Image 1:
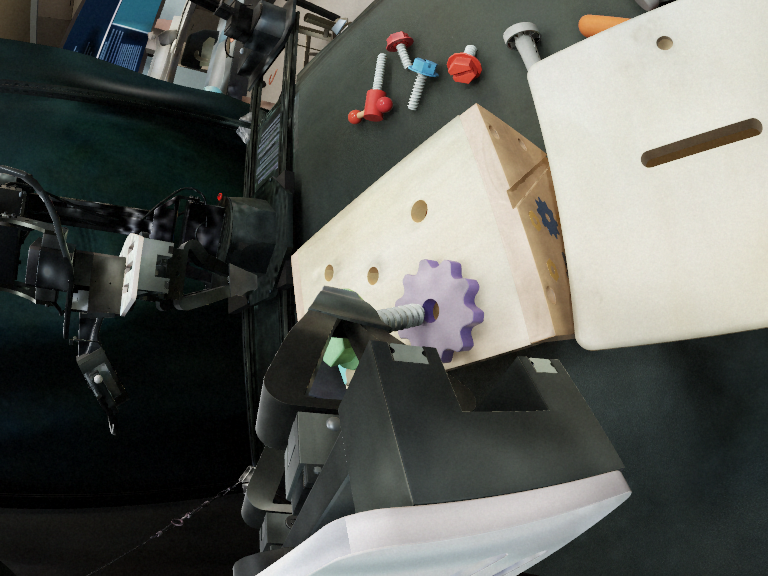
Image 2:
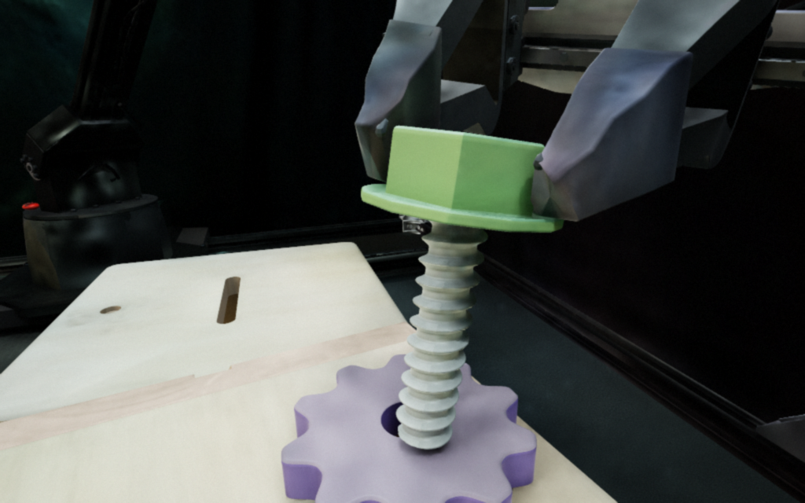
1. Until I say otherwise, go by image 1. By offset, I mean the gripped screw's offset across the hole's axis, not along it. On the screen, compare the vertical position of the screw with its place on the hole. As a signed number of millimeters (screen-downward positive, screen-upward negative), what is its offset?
+2.0 mm

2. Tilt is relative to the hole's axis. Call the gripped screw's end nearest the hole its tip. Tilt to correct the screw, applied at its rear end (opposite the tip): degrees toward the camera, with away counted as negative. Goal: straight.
-3°

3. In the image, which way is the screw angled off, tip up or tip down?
Tip up

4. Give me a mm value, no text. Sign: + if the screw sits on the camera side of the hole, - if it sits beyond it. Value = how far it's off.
-7.2
